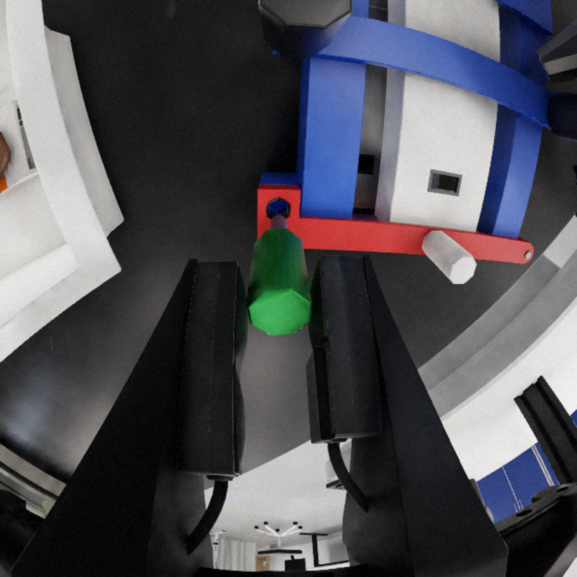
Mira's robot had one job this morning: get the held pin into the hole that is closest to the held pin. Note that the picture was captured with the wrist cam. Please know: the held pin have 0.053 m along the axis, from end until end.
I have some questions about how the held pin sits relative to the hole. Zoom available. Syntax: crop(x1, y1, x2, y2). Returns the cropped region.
crop(220, 160, 320, 260)
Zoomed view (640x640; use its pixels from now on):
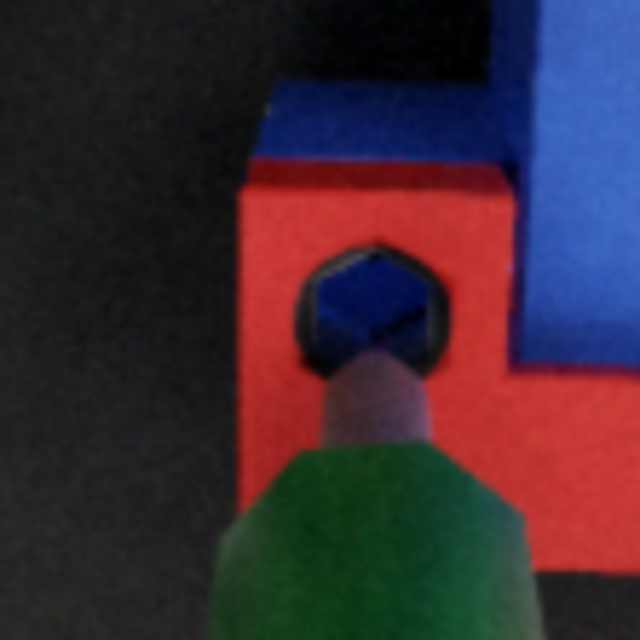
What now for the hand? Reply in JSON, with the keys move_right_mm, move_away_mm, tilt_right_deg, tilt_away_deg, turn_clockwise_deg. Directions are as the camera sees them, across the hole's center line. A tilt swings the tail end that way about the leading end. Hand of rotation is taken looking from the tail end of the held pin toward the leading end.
{"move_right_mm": 0.0, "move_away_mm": -2.1, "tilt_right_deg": 0, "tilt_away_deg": -5, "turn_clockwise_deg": 0}
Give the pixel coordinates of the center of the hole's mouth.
(373, 322)
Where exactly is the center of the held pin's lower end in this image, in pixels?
(374, 371)
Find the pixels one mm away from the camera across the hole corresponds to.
16.0
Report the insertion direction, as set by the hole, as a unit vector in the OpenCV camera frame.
[-0.03, -0.53, 0.85]
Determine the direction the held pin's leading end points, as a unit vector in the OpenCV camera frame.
[-0.03, -0.60, 0.80]
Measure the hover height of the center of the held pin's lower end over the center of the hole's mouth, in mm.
3
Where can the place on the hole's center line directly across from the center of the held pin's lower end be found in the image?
(373, 336)
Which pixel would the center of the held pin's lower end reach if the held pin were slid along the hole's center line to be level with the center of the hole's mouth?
(374, 356)
